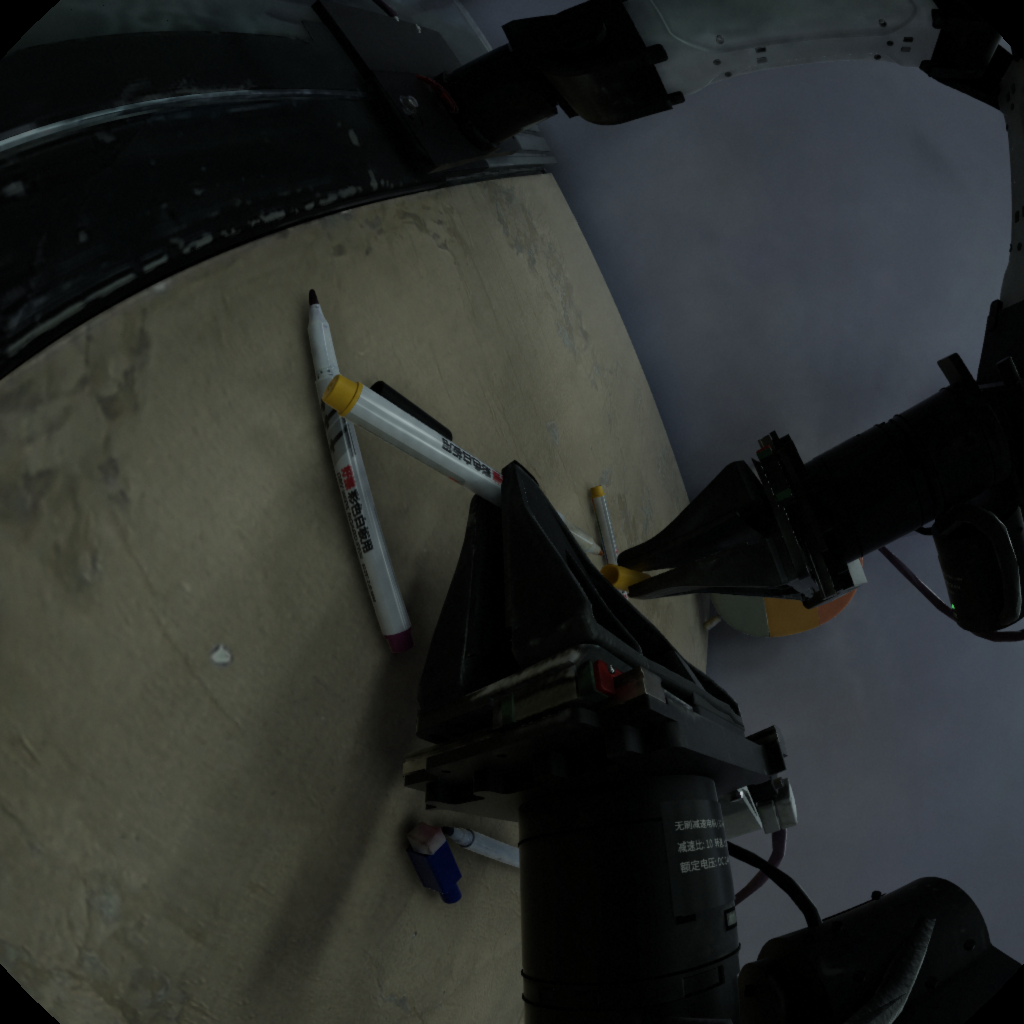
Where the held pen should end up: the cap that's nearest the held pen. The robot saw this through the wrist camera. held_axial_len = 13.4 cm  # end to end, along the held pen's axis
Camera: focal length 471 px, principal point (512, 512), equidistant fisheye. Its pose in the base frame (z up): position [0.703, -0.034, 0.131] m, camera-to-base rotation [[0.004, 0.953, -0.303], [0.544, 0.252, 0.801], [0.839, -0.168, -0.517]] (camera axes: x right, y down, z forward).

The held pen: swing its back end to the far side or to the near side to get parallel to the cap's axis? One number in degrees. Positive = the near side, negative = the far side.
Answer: 8.1
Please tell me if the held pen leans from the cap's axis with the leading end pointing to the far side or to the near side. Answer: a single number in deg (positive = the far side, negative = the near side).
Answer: -8.1
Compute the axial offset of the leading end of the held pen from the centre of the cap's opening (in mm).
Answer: 13.3
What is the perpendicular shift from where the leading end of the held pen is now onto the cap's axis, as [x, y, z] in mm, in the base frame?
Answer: [7.2, 0.4, -4.0]
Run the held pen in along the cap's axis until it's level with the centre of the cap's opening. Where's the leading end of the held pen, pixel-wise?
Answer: (615, 558)
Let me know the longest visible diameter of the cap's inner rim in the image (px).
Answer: 20
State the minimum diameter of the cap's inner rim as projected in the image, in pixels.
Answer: 17
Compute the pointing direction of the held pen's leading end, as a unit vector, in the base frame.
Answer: [0.19, 0.96, 0.18]
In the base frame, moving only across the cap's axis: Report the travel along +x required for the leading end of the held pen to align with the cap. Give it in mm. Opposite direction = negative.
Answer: 7.2
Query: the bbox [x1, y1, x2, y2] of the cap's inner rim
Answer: [600, 565, 617, 585]
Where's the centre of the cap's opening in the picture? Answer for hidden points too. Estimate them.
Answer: (609, 575)
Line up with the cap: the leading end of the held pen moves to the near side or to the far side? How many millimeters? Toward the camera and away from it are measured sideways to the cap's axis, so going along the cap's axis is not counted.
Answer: 0.9 mm to the far side
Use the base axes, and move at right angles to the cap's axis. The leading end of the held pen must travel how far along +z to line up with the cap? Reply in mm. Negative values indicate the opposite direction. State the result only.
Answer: -4.0
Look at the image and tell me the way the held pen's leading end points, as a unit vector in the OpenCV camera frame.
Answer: [0.67, 0.40, 0.62]
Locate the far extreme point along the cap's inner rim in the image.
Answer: (600, 572)
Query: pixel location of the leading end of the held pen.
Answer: (602, 554)
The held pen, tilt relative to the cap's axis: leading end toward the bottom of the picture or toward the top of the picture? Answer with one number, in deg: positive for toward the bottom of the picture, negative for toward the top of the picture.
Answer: 8.8
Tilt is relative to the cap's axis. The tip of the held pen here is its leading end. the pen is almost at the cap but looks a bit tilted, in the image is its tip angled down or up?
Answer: its tip is angled down.
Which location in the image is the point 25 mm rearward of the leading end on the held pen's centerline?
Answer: (568, 533)
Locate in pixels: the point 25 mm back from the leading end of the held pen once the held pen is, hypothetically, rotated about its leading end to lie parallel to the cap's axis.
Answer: (572, 544)
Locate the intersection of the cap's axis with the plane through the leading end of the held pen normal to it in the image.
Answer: (595, 571)
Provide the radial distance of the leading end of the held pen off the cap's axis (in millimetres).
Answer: 8.2
